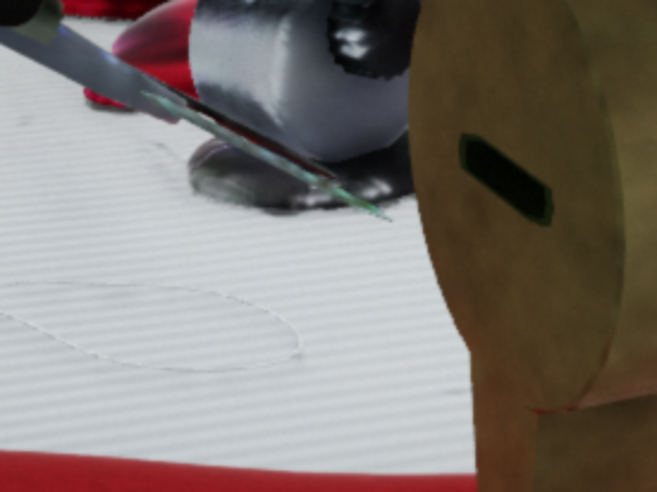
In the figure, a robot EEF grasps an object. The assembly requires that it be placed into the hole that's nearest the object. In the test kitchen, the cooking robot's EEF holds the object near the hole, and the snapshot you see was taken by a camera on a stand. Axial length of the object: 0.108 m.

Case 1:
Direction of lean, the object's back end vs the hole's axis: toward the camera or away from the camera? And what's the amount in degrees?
Toward, 16°

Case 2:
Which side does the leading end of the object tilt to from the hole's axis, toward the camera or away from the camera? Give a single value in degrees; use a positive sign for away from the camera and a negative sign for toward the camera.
16
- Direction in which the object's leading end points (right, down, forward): [0.72, 0.37, 0.58]
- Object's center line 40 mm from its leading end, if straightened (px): (20, 259)
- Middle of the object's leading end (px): (372, 204)
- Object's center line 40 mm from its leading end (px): (73, 51)
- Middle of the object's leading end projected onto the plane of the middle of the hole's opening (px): (531, 178)
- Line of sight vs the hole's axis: 65°
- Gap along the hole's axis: 19.8 mm

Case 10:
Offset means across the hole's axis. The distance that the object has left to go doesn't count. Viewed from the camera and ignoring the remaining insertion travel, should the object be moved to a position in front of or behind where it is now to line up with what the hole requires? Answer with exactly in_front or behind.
behind

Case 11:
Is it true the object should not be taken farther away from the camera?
No
